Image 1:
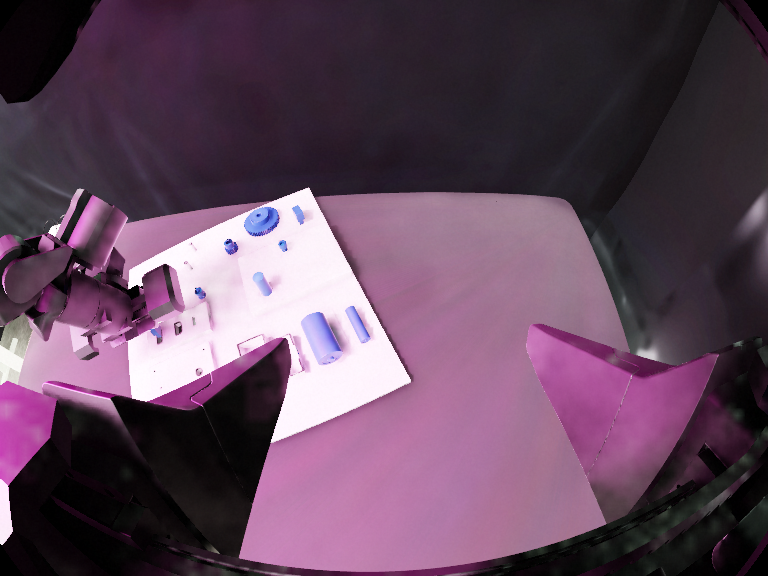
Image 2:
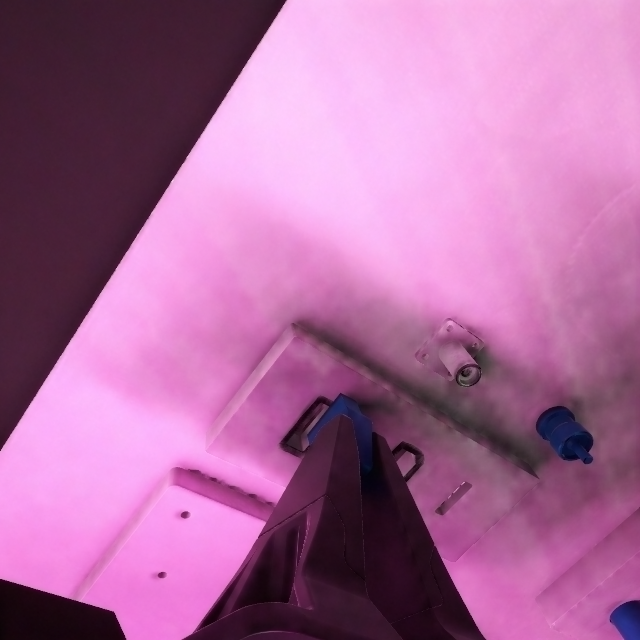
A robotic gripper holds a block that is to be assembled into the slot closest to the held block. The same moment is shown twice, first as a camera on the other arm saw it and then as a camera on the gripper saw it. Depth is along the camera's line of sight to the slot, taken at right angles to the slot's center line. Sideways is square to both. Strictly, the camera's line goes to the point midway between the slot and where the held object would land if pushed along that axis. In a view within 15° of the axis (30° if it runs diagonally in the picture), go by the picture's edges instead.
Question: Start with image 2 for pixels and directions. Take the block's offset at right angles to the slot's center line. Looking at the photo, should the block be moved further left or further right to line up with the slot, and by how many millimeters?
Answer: Further left, 7 mm

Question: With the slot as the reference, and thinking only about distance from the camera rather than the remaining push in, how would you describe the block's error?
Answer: Closer to the camera than the target

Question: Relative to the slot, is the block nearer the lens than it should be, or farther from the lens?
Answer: Nearer

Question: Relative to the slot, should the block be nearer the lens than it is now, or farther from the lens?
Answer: Farther
